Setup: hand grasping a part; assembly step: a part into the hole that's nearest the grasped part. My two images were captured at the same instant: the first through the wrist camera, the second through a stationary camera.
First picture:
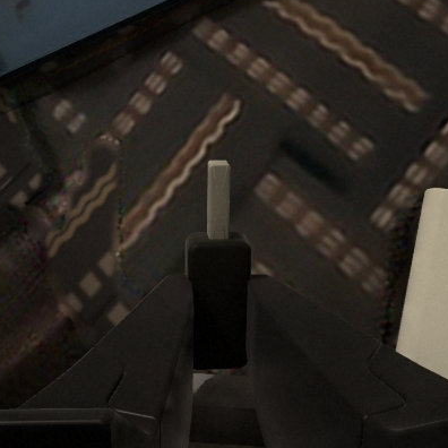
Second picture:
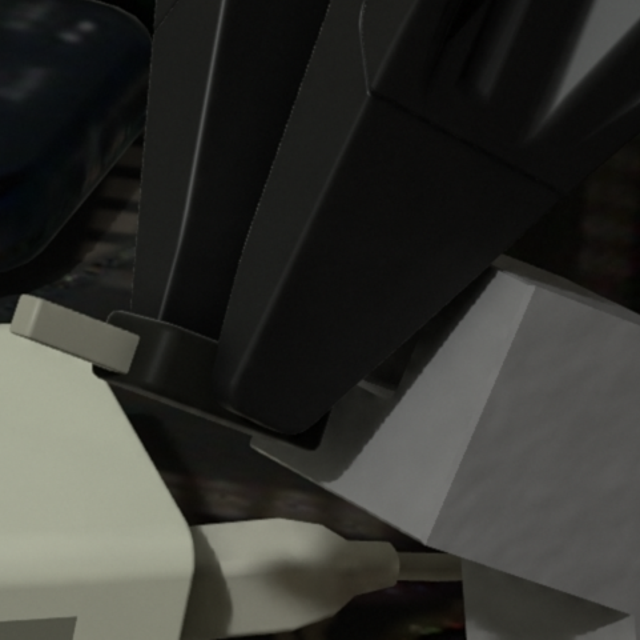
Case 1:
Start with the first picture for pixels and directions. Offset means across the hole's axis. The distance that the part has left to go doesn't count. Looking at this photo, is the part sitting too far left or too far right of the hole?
It's sitting too far left.

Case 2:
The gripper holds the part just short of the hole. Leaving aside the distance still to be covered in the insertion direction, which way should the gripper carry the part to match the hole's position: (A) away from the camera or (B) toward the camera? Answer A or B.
B

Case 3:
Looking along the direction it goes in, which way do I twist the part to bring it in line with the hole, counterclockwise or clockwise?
Twist it 8° clockwise.

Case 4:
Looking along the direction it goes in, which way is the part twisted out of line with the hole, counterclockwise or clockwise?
It's twisted 8° counterclockwise out of line.

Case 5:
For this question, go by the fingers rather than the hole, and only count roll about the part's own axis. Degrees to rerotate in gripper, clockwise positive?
+2°

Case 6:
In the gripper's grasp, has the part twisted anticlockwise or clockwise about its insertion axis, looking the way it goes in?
Anticlockwise
